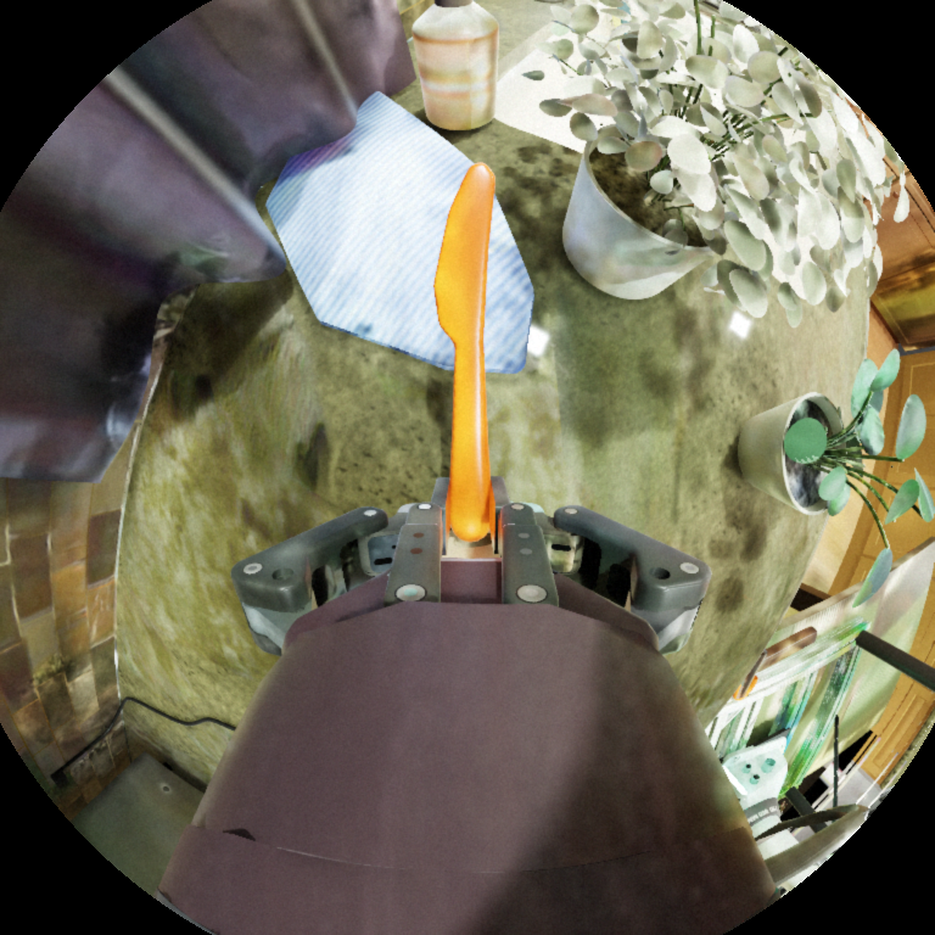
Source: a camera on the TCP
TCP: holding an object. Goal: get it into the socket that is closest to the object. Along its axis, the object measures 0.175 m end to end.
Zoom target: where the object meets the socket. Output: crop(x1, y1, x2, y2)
crop(330, 360, 540, 570)
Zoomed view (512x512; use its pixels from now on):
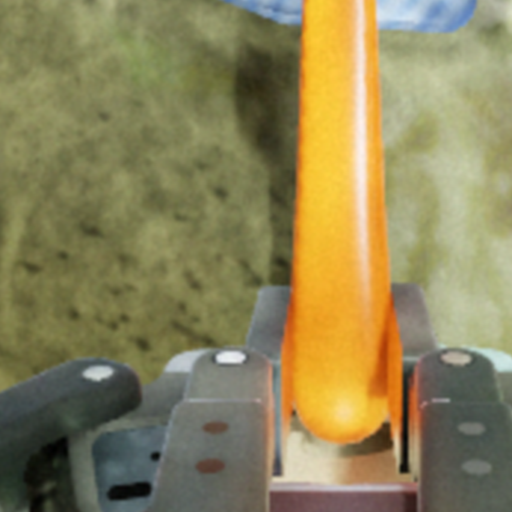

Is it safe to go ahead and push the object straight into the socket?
No. Swing the object's tail end 5.0° to the left and 2.1° further from the camera, pivoting on its leading end. Shift the object 1.7 mm to the right and 3.1 mm further from the camera. Then guide it straight in.

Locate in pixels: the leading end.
(343, 440)

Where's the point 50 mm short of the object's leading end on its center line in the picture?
(335, 211)

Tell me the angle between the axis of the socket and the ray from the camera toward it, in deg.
57.3°

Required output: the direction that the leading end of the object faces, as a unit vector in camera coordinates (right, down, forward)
[0.03, 0.92, 0.40]

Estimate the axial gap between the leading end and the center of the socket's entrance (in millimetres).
1.9 mm

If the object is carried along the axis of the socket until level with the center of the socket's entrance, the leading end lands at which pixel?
(344, 448)

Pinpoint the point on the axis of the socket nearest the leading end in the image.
(350, 431)
